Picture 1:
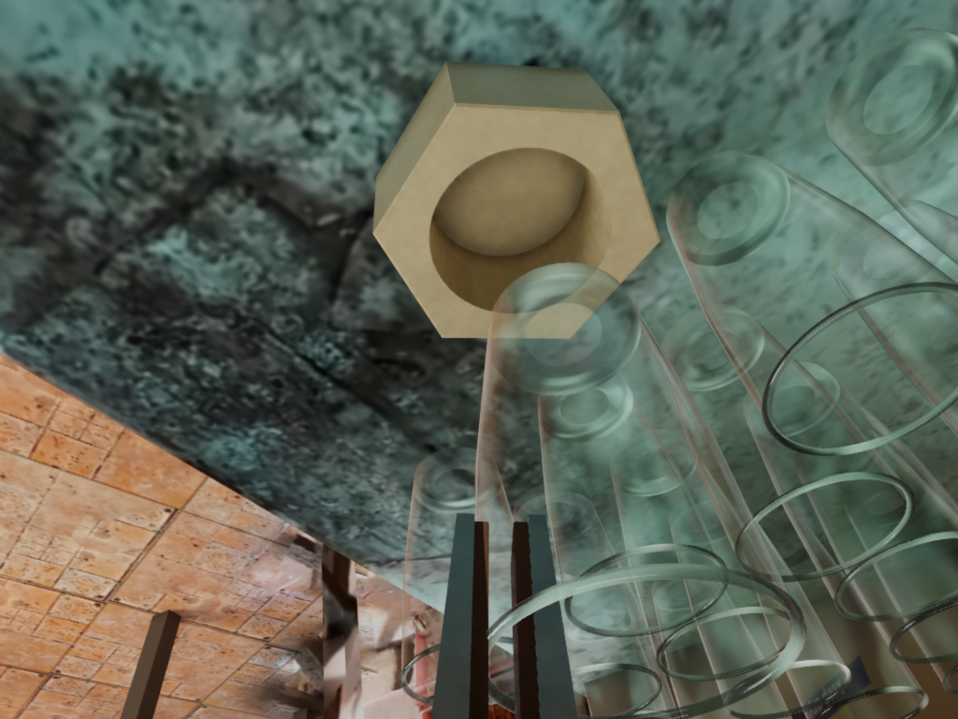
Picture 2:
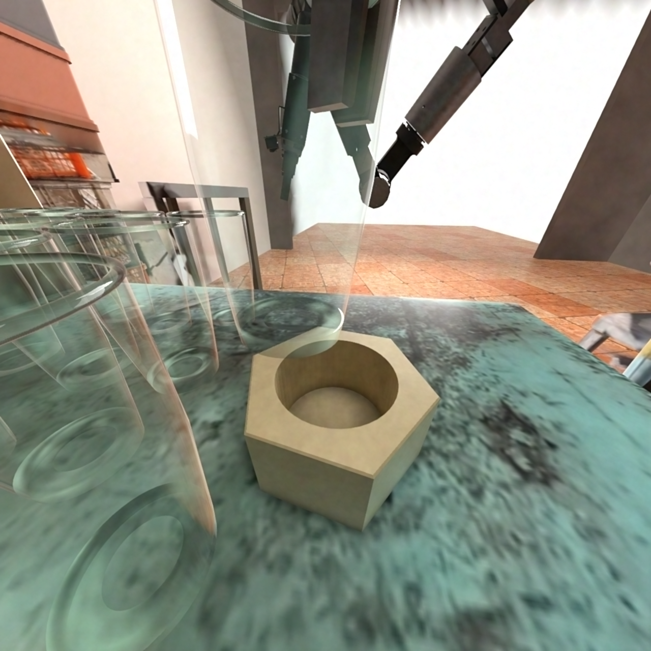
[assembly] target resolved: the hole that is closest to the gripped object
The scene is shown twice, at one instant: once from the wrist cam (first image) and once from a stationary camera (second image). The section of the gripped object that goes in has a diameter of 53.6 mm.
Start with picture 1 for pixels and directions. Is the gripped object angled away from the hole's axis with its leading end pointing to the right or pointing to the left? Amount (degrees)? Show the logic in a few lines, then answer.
Leading end at (560, 324)
50 mm back along its center line: (588, 440)
If it were straight, that would be at (599, 440)
The difference has a component of 10.3 px to the left
At about 3.96 px/mm, that's 10.3 / 3.96 = 2.6 mm
Its rear end leans asin(2.6 / 50) = 3° that way, so its leading end points to the right
Answer: right, 3 degrees
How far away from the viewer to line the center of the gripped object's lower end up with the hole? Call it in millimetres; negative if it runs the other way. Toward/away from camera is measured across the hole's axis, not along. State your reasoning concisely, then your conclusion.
Picture 1: leading end at (560, 324), hole at (521, 238)
Picture 2: leading end at (291, 329), hole at (335, 373)
Let g be the gap along the axis, d the offset away from picture 1's camera, and s the offset to the right in picture 1
s ≈ 3.5 mm
In picture 1 it looks 29.3 mm out along the axis: 0.5 g + 0.87 d - 0.01 s = 29.3
In picture 2 it looks 19.0 mm out along the axis: 0.73 g + 0.24 d - 0.64 s = 19.0
Solving: g = 22.2 mm, d = 21.0 mm
Answer: -21.0
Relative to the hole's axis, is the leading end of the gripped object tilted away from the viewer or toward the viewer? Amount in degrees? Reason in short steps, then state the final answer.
If it were straight, the gripped object would be seen about 38° from end-on
It's seen about 37° from end-on
Its rear end leans 38 - 37 = 1° toward the viewer, so its leading end points away from the viewer
Answer: away, 1 degree
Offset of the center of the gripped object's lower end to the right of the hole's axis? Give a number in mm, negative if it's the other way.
3.5
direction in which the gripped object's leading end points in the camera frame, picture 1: [-0.04, -0.63, 0.77]
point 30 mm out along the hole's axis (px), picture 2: (338, 320)
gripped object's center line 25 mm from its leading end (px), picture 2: (289, 276)
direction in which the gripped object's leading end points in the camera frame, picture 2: [-0.04, 0.88, 0.47]
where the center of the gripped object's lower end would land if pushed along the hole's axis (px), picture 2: (294, 365)
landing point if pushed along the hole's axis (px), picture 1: (547, 286)
